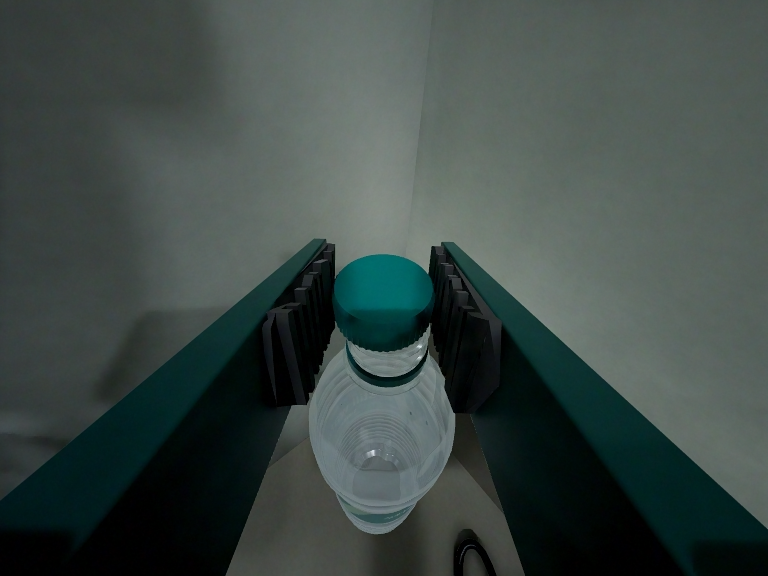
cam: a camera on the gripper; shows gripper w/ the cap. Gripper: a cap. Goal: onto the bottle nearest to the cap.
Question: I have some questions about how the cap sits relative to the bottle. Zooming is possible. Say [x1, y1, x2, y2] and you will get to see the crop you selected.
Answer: [310, 220, 480, 390]
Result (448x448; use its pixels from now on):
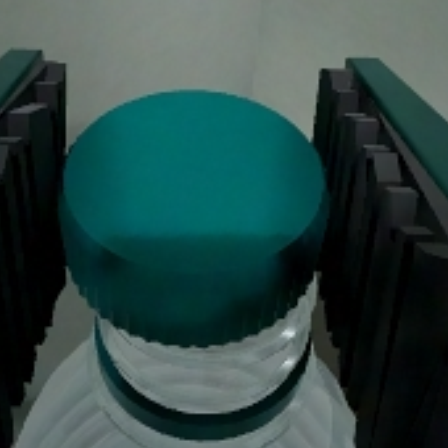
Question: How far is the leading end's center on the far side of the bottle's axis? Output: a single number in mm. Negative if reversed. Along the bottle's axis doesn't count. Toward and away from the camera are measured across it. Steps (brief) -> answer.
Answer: Leading end at (192, 235), bottle at (207, 268)
Gap along the axis ≈ 2.9 mm
Pushed straight on, it lands at (191, 251)
Its miss has a component of 16.3 px away from the camera
Scale that way ≈ 5.87 px/mm
Offset = 16.3 / 5.87 = 2.8 mm
Final answer: 2.8
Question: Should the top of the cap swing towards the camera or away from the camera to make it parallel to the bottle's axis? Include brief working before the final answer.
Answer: If it were straight, the cap would be seen about 44° from end-on
It's seen about 40° from end-on
Its top leans 44 - 40 = 4° towards the camera, so its leading end points away from the camera
Final answer: away
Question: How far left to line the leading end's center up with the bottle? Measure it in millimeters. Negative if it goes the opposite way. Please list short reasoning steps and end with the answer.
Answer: Leading end at (192, 235), bottle at (207, 268)
Gap along the axis ≈ 2.9 mm
Pushed straight on, it lands at (191, 251)
Its miss has a component of 16.4 px left
Scale that way ≈ 7.77 px/mm
Offset = 16.4 / 7.77 = 2.1 mm
Final answer: -2.1
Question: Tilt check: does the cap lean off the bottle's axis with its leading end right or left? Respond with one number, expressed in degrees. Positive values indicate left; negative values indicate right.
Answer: -1
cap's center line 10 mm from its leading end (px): (193, 180)
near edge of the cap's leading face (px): (184, 349)
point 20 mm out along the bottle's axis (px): (215, 144)
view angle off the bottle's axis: 41°
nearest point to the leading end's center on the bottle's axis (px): (208, 253)
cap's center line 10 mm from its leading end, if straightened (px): (194, 176)
